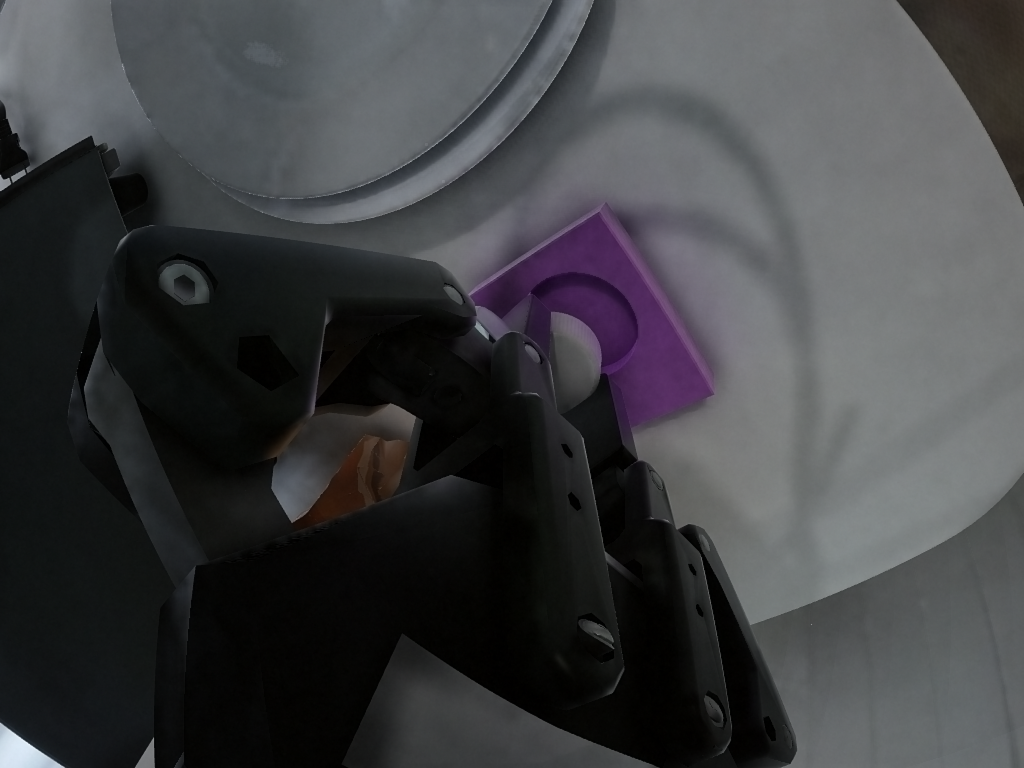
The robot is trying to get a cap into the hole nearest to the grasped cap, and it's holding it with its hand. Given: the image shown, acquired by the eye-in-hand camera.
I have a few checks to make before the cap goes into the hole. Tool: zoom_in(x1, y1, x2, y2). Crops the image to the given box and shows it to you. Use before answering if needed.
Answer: zoom_in(430, 230, 740, 540)
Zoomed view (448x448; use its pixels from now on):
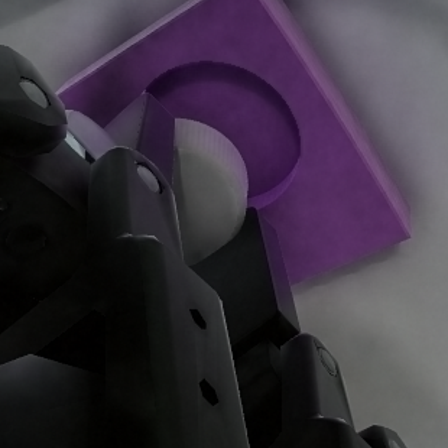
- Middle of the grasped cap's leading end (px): (174, 183)
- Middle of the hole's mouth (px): (214, 142)
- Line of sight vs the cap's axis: 31°
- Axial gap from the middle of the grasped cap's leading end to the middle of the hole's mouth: 4.8 mm
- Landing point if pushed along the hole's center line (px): (180, 171)

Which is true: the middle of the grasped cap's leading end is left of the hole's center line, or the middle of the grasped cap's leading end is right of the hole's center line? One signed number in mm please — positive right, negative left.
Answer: -3.5

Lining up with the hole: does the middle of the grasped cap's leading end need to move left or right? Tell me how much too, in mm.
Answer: 3.5 mm right

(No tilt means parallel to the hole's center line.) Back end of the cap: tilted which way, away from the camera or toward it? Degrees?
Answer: Toward the camera, 5°

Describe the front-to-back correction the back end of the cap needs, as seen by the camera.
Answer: Leaning away from the camera

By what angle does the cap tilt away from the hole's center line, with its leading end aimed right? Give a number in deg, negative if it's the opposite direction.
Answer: -11

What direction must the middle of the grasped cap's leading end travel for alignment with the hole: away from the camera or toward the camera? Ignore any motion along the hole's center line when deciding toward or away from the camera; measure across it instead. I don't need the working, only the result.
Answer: Toward
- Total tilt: 12°
